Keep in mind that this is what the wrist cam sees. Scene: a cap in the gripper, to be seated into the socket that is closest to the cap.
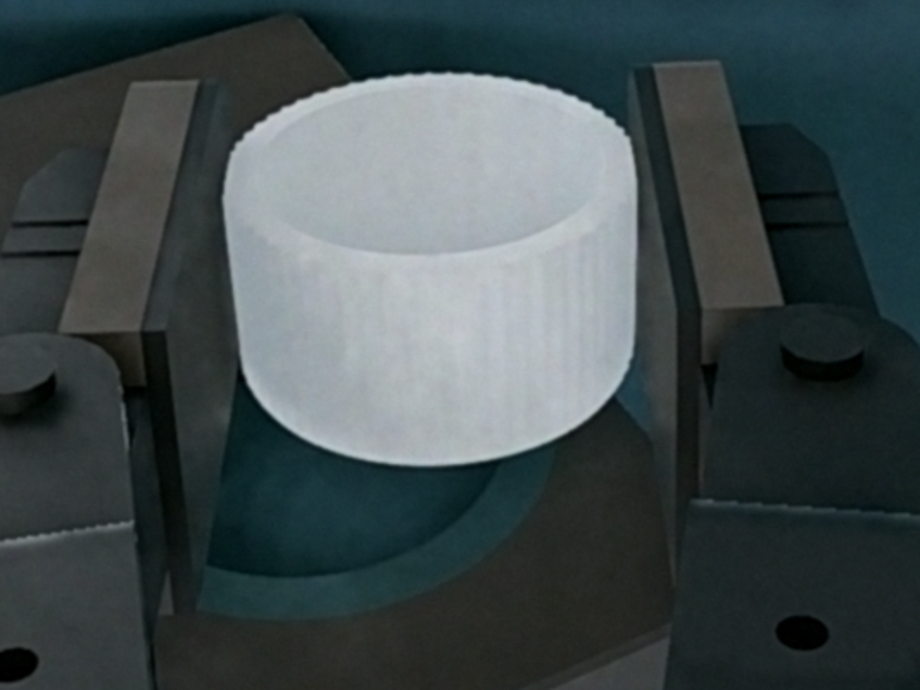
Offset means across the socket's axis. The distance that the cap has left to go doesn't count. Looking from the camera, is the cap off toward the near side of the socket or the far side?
Near side
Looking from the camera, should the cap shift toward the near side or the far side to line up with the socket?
Far side
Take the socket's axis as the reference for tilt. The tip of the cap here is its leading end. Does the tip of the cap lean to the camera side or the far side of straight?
It leans to the camera side, by 10°.
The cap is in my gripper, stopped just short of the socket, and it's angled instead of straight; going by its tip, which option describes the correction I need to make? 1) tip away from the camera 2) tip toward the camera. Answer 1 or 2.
1
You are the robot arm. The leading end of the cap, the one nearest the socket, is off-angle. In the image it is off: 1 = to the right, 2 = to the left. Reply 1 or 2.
1
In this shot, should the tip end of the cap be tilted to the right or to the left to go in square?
It should be tilted to the left.
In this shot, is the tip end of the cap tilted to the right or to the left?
It's tilted to the right.
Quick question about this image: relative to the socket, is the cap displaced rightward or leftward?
It's displaced rightward.
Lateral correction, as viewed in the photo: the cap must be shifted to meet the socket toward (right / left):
Left
